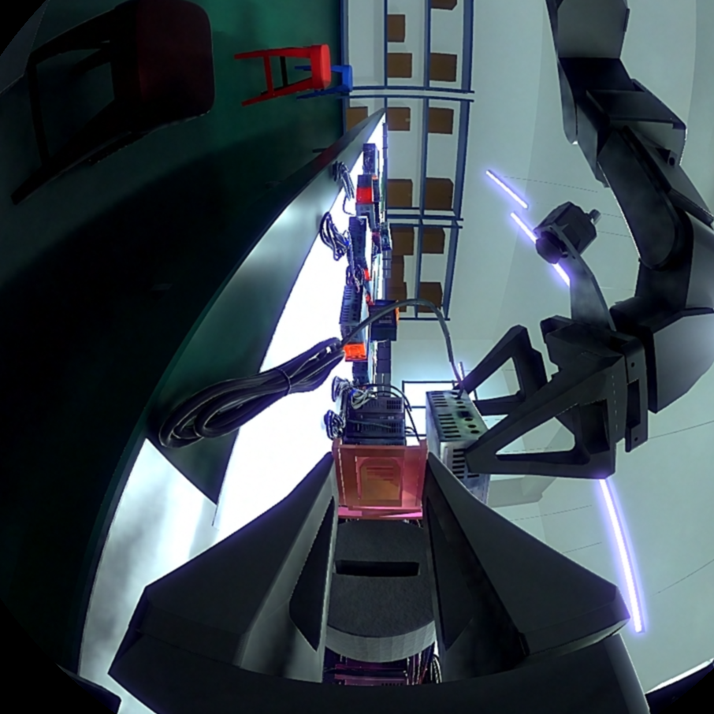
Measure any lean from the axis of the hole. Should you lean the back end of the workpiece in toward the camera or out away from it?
away

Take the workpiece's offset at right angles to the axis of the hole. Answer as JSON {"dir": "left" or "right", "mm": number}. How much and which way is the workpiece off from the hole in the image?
{"dir": "right", "mm": 2}

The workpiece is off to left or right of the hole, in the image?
Right

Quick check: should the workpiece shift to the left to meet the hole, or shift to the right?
It should shift to the left.
